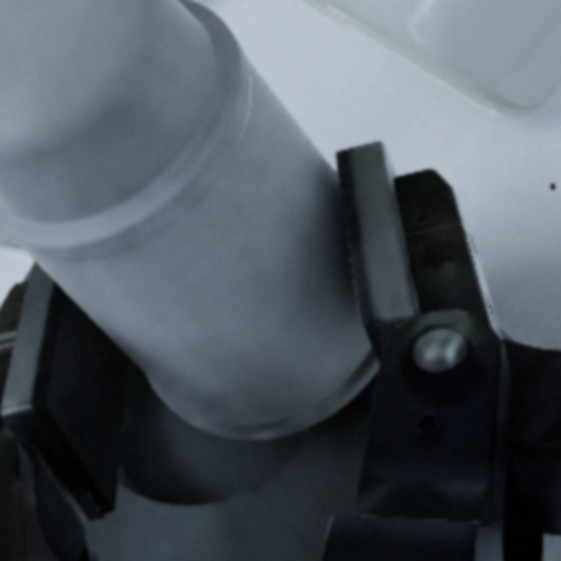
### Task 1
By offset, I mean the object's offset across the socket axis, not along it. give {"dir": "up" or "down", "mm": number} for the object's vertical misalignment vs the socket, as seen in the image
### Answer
{"dir": "up", "mm": 6}
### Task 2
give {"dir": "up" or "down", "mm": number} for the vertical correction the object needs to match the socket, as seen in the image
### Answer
{"dir": "down", "mm": 6}
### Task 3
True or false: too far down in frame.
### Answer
False
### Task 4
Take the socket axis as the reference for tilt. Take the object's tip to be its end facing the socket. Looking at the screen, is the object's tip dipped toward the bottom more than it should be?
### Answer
Yes
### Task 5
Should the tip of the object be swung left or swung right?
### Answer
It should be swung left.
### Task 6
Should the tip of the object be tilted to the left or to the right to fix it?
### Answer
The tip should be tilted to the left.
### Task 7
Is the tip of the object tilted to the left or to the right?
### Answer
The tip is tilted to the right.
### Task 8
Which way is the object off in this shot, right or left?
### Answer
It's off to the right.
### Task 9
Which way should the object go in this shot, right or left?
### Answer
It should go left.
